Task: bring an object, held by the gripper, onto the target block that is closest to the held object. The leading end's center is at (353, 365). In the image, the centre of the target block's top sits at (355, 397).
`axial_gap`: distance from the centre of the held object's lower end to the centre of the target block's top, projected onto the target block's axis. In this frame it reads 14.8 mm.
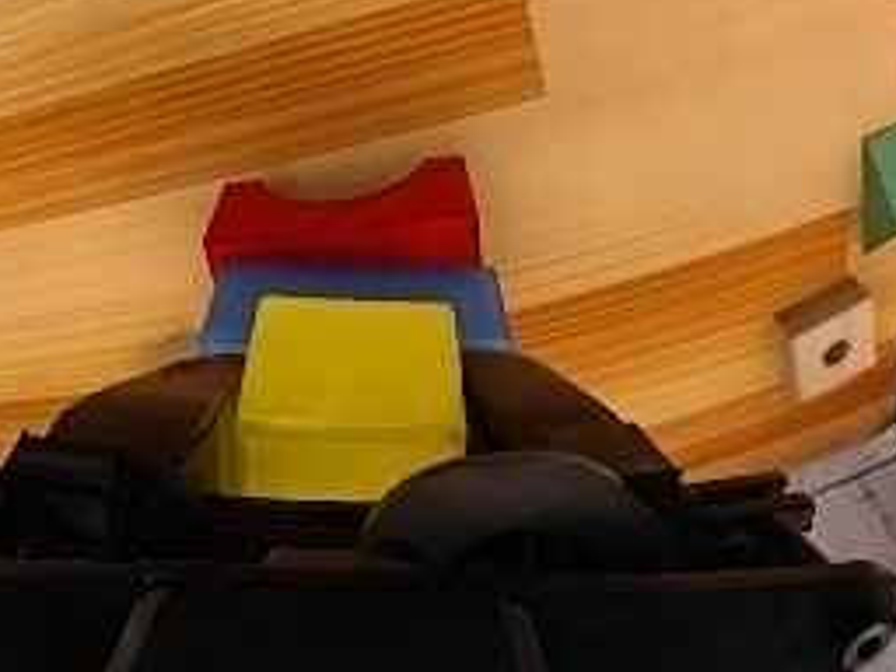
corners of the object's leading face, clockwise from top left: (260, 290), (452, 298), (435, 428), (265, 421)
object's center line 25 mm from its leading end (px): (349, 475)
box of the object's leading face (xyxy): [260, 290, 452, 428]
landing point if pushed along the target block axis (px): (355, 314)
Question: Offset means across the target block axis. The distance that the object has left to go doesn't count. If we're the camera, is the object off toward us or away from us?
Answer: toward us
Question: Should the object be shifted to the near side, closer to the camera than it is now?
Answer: No
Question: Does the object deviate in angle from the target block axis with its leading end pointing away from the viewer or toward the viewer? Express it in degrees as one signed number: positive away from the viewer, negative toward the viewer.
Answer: 0
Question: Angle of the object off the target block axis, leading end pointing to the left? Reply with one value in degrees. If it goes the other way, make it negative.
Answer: 0
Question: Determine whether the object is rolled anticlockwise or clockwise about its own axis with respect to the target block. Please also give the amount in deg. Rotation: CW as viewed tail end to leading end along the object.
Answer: clockwise, 2 degrees
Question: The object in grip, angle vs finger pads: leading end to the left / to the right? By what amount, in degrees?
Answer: 0 degrees
